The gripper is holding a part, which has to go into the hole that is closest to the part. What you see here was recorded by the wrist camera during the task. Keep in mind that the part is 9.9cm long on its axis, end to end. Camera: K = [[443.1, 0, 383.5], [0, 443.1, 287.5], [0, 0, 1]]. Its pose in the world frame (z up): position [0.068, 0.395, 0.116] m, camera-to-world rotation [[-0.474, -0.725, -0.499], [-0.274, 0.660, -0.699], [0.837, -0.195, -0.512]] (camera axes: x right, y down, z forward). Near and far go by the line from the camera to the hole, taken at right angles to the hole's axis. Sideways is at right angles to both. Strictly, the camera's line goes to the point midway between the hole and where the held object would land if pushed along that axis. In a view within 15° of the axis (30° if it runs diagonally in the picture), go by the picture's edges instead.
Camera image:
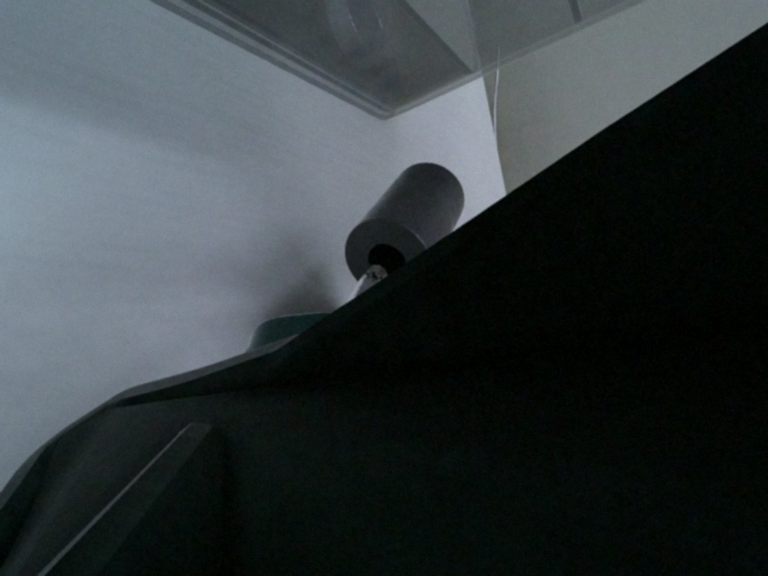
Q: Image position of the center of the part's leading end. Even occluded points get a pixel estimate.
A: (379, 268)
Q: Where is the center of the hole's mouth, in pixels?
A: (386, 261)
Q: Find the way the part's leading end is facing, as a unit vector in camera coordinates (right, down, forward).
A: [0.24, -0.50, 0.83]
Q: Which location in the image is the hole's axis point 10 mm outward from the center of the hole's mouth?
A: (373, 282)
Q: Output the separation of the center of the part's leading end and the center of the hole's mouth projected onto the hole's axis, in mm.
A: 4 mm
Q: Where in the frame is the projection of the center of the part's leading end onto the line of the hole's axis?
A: (381, 270)
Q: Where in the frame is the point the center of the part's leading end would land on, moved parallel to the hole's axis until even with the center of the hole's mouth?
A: (385, 260)
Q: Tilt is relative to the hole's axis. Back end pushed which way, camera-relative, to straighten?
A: Away from the camera.
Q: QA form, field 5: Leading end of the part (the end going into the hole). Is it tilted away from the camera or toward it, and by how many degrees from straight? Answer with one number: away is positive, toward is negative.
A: 7°
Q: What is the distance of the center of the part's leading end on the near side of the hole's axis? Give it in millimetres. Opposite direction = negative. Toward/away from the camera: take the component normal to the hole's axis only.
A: 0
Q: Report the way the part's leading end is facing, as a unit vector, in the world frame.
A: [-0.17, -0.98, -0.12]
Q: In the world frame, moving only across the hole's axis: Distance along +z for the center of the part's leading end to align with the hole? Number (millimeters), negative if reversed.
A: 0
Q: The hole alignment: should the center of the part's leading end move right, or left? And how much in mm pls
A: 0 mm
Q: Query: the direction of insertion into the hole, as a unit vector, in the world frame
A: [-0.14, -0.99, 0.00]
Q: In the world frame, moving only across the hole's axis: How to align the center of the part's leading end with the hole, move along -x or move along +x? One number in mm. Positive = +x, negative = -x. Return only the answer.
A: 0
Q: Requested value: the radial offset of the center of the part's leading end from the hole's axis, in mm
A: 0 mm
